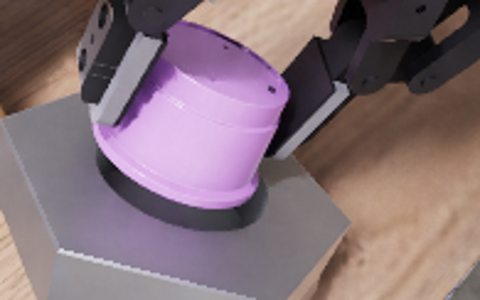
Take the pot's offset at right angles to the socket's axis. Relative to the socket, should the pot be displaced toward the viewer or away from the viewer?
Toward the viewer
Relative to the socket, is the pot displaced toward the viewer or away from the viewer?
Away from the viewer
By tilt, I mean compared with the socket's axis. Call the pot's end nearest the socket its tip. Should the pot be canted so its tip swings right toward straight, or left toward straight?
Right
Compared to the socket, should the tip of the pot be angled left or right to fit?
Right.
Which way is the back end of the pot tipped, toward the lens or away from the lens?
Away from the lens
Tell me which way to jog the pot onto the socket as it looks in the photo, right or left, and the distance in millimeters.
Right, 4.7 millimeters
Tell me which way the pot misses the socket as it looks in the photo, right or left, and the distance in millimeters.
Left, 4.7 millimeters
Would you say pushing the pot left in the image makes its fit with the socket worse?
Yes
